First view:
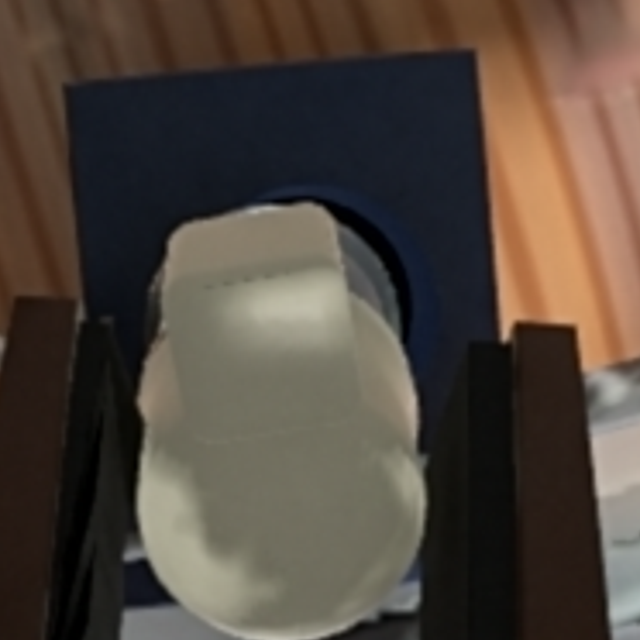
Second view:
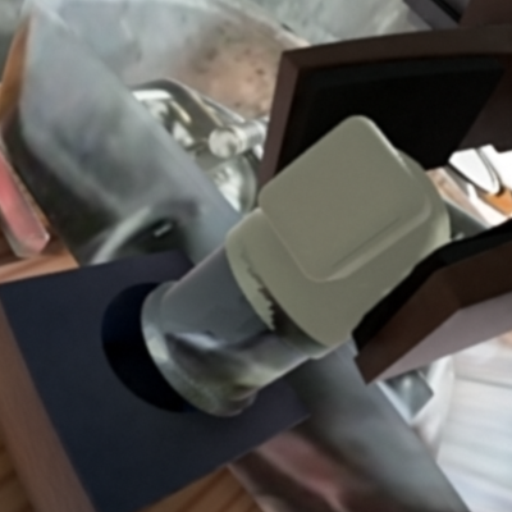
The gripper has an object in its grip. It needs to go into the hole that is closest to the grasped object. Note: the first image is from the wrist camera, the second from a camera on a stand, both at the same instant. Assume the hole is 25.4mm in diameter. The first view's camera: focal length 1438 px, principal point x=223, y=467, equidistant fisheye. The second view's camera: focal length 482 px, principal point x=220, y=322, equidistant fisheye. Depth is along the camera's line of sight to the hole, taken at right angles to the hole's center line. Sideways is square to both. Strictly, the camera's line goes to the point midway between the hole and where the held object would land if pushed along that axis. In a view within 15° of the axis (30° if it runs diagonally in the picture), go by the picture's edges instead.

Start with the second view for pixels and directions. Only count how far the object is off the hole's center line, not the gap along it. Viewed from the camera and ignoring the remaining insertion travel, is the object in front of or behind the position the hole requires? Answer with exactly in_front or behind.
in_front
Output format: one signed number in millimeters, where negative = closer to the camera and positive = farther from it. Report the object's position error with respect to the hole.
-0.9
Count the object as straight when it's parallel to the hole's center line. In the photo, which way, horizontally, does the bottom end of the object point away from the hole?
Left
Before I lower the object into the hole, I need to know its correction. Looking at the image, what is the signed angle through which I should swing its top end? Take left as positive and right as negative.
9°
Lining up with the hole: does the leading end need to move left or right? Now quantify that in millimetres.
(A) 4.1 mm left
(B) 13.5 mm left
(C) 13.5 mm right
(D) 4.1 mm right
A
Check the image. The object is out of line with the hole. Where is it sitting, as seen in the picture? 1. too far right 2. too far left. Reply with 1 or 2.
1
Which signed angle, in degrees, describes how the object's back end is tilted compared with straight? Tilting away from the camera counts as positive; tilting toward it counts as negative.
+17°
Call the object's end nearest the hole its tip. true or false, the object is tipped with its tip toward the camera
true
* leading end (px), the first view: x=272, y=327
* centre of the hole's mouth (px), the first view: x=311, y=314
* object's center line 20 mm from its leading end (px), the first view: x=277, y=415
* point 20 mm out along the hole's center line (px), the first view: x=324, y=321
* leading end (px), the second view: x=199, y=349
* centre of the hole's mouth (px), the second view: x=171, y=343
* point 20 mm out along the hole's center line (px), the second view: x=230, y=275
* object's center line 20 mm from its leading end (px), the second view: x=295, y=279
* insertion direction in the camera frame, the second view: [-0.49, 0.51, 0.71]
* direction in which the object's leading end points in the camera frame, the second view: [-0.71, 0.53, 0.47]
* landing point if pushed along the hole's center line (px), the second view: x=186, y=362
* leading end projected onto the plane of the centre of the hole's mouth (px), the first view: x=270, y=325
